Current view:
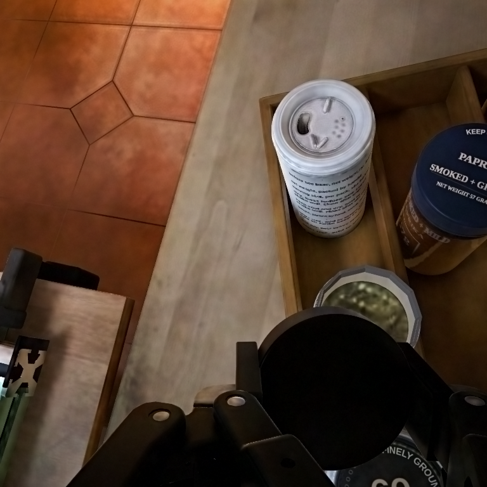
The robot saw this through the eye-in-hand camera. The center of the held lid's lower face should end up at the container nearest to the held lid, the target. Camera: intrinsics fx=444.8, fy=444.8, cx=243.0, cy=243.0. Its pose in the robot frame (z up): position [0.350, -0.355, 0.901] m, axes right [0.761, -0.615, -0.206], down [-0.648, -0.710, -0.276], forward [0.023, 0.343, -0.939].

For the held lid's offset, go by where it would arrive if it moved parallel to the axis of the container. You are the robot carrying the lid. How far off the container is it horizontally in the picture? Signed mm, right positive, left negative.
-18 mm

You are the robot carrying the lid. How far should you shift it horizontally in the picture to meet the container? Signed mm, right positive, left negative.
+18 mm
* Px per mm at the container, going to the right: 2.4
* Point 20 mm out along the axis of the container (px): (369, 309)

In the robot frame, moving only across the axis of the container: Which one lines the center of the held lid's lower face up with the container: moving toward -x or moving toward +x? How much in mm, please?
+x, 30 mm

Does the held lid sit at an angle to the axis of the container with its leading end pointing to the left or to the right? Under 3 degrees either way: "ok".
Left

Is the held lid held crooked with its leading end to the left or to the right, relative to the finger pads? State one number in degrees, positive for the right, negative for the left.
-1

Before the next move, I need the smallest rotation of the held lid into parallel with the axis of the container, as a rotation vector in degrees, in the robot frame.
[-24, 2, 0]

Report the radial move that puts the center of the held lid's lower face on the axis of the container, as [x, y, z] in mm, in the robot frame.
[29.8, 9.1, 0.0]
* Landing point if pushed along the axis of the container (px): (328, 378)
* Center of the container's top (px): (366, 315)

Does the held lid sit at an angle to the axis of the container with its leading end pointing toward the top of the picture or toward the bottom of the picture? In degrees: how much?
Up, 20 degrees

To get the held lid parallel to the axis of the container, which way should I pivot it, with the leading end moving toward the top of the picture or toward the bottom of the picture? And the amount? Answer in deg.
Down, 20 degrees
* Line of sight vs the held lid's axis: 24 degrees

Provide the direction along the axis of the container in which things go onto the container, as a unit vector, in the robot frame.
[0.00, 0.00, -1.00]

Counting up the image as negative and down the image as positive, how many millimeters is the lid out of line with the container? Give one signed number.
+26 mm

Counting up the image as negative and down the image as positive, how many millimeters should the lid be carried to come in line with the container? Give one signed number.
-26 mm
